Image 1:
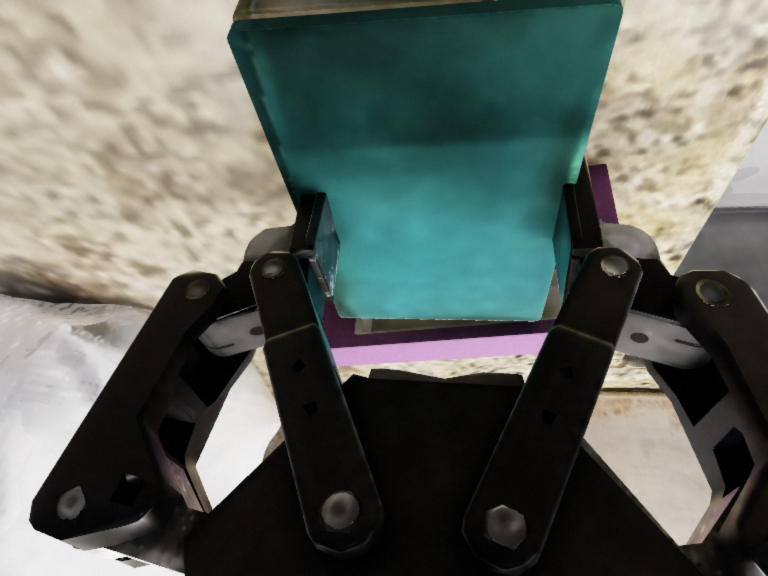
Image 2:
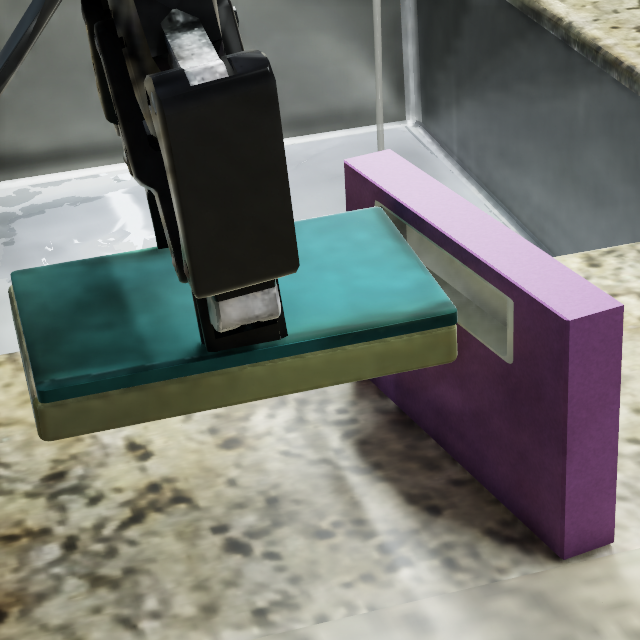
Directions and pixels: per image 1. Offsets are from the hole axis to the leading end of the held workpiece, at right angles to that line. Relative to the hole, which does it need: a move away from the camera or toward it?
away
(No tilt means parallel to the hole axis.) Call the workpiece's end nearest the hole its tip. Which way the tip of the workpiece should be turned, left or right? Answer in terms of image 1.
It should be turned to the right.
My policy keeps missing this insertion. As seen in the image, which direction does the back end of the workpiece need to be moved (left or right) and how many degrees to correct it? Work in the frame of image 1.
Left, 10 degrees
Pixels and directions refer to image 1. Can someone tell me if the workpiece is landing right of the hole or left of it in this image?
It's landing left of it.
